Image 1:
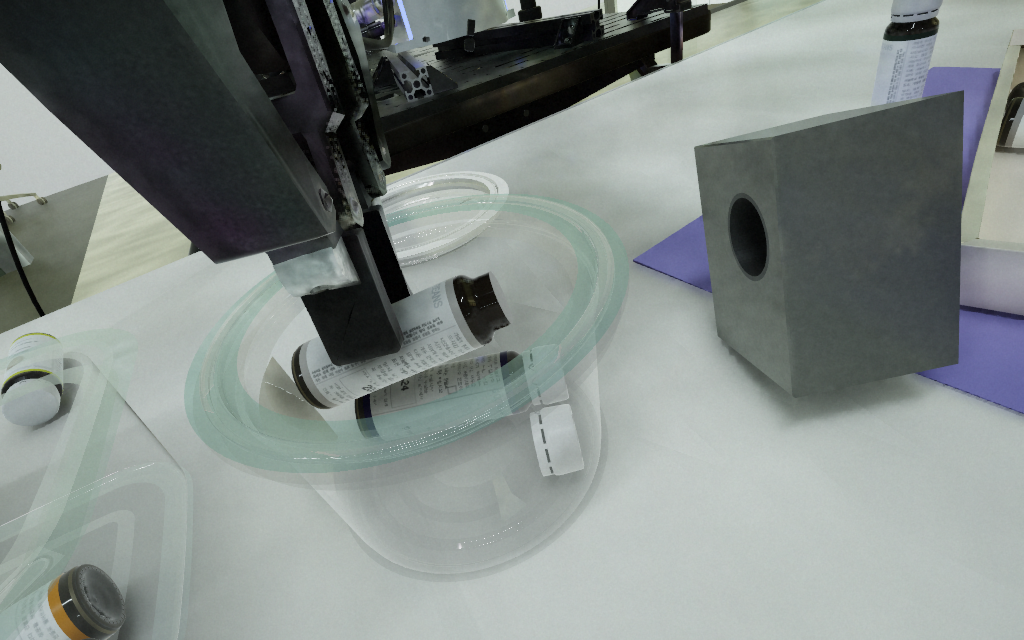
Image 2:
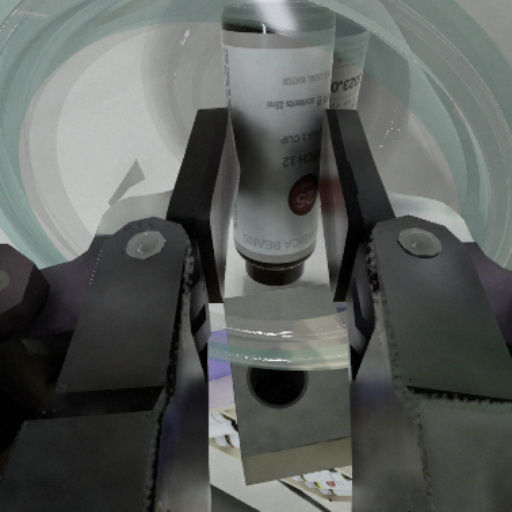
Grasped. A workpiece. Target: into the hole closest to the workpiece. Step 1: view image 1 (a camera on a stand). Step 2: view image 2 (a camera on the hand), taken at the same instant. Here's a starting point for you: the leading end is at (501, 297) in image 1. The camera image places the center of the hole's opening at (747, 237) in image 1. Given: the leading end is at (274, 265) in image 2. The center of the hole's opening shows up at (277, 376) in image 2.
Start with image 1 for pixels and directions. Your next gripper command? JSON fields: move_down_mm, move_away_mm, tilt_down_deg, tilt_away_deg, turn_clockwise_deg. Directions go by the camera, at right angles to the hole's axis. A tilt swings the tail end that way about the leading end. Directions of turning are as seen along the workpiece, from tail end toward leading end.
{"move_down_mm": -0.8, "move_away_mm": 2.0, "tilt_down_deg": -10, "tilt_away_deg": -4, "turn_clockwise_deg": 0}
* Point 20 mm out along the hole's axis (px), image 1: (683, 252)
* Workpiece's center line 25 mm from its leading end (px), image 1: (431, 327)
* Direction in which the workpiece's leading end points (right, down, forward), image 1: [0.91, -0.38, -0.15]
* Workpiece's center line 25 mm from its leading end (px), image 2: (275, 194)
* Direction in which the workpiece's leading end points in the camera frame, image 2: [0.02, 0.84, 0.54]
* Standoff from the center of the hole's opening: 79.0 mm
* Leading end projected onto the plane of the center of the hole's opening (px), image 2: (272, 376)
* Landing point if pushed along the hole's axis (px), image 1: (750, 239)
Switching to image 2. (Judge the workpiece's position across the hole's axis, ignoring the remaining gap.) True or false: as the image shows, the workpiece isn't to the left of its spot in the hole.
False
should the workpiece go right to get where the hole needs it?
yes
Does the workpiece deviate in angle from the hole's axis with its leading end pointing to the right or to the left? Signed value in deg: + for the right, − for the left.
1
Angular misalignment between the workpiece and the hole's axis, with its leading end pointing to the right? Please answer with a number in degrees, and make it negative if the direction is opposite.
1
